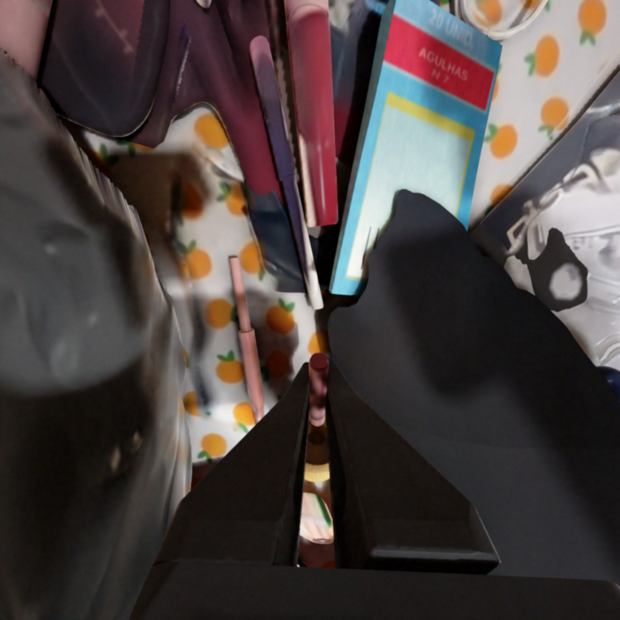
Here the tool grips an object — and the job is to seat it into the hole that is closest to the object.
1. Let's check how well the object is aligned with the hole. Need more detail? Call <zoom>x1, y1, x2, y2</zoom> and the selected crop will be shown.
<zoom>270, 370, 370, 470</zoom>
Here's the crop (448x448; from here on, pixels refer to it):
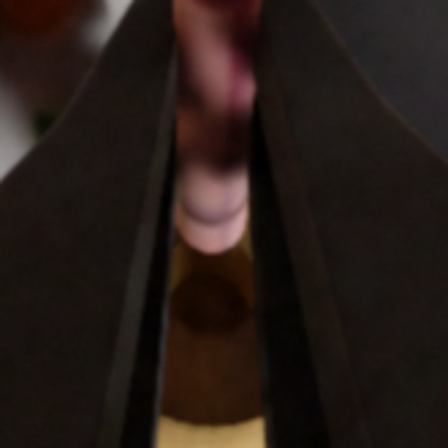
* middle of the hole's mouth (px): x=210, y=281
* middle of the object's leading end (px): x=210, y=212
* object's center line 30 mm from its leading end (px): x=217, y=58
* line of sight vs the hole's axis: 25°
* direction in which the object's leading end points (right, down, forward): [0.00, 0.79, 0.61]
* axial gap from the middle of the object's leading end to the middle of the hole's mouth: 6.5 mm
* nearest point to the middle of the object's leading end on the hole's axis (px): x=211, y=253
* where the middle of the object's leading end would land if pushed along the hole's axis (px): x=208, y=241
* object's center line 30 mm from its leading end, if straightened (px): x=220, y=52
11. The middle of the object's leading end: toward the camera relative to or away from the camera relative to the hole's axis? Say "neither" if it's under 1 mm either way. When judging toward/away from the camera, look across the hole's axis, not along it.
away
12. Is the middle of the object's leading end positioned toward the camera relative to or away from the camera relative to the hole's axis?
away
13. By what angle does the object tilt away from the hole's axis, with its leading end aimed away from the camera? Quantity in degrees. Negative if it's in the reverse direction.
1
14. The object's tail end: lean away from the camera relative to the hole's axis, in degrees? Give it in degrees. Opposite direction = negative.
-1
